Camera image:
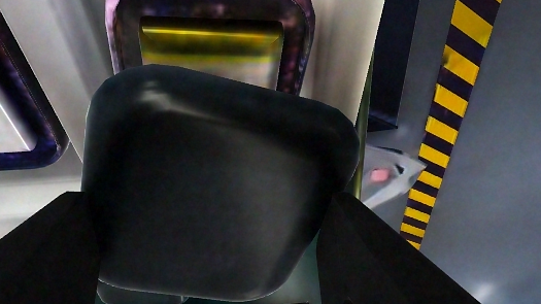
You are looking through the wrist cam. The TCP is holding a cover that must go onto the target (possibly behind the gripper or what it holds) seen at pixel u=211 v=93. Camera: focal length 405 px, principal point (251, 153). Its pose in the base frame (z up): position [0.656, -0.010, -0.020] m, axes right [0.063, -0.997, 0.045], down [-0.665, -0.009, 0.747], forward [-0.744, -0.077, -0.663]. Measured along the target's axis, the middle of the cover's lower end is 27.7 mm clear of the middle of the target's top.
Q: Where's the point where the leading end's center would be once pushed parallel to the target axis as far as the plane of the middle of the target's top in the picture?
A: (211, 93)

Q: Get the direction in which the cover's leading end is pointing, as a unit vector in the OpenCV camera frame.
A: [-0.06, -0.63, 0.77]

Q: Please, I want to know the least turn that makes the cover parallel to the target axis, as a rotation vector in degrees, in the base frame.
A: [0, -9, 0]

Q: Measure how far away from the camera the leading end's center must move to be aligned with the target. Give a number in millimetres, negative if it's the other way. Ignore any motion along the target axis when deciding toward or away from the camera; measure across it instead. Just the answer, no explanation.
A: 0.0

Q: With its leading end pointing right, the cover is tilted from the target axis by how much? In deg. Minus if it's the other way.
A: 0

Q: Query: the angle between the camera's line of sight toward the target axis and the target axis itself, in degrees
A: 40 degrees

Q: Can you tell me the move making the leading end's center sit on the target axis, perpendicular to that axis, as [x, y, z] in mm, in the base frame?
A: [0.0, 0.0, 0.0]

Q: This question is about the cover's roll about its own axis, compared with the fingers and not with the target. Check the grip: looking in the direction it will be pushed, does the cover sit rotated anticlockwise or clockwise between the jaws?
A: It sits rotated clockwise between the jaws.

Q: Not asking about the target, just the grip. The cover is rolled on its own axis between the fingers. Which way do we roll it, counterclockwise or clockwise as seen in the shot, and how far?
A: Counterclockwise, 14°

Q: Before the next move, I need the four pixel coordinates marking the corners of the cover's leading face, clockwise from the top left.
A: (91, 43), (385, 116), (273, 297), (74, 273)

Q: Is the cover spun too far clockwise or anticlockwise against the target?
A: clockwise

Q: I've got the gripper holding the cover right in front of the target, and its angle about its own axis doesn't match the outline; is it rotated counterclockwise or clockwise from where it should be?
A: It's rotated 14° clockwise from where it should be.

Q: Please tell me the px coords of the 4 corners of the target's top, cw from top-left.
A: (135, 26), (286, 33), (269, 143), (152, 141)

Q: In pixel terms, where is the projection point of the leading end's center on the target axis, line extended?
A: (208, 206)

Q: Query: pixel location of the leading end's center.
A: (208, 206)

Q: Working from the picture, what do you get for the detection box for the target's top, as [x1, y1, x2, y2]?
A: [135, 26, 286, 143]

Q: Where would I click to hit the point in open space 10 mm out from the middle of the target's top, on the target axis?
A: (210, 128)

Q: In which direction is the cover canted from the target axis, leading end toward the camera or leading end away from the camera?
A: away

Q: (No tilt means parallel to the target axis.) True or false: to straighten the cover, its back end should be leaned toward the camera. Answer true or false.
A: false
